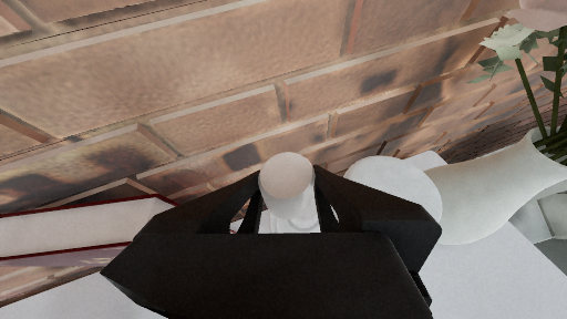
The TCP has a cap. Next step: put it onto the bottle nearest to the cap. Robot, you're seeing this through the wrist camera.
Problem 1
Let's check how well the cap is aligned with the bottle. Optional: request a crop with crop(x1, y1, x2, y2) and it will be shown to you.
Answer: crop(220, 140, 340, 260)
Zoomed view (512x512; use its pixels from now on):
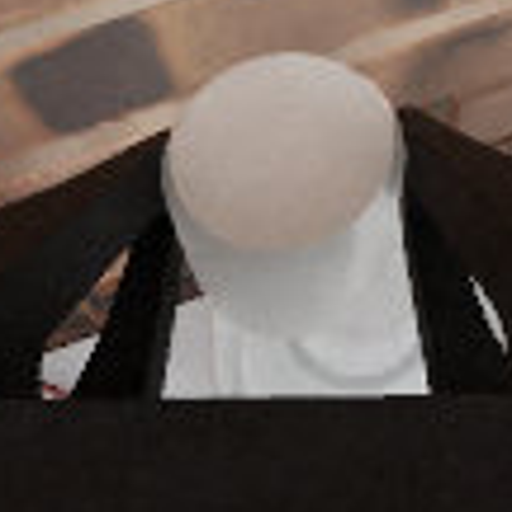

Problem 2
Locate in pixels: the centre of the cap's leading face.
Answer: [291, 231]

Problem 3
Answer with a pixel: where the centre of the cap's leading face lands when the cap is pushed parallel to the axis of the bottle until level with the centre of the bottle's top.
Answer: [300, 267]

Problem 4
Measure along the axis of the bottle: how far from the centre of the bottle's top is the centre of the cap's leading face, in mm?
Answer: Can't tell exactly from this far: roughly 7 to 23 mm. A closer look would help.

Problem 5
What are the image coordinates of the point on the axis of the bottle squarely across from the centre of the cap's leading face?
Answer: [355, 228]

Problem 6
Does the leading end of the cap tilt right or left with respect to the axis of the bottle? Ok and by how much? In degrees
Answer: left, 1.9 degrees

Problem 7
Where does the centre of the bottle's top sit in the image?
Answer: [355, 264]
